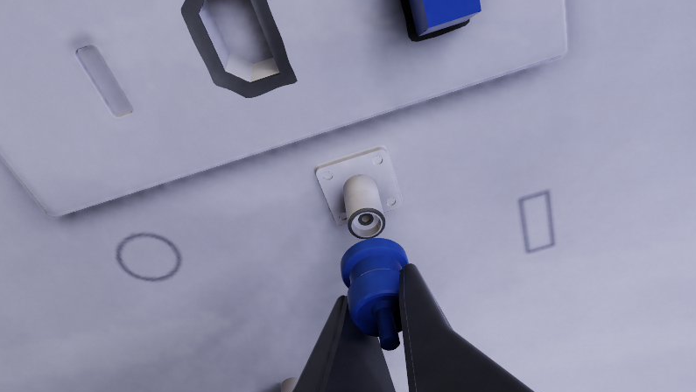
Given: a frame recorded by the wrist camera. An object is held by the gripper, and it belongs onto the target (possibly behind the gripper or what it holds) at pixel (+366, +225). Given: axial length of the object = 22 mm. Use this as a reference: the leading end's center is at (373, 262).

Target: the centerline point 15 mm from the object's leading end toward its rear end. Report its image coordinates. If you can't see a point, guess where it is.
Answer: (384, 316)
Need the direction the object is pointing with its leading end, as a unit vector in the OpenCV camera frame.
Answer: [-0.13, -0.62, 0.78]
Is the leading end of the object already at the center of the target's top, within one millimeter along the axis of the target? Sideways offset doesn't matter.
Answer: no
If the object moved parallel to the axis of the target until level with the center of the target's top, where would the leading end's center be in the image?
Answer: (367, 231)
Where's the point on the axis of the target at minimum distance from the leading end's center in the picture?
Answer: (372, 255)
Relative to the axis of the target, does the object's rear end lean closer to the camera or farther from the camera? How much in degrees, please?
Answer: 3° farther
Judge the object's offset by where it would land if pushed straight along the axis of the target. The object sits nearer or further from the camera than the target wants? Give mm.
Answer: Further, 1.9 mm.
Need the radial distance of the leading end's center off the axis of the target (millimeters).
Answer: 1.9
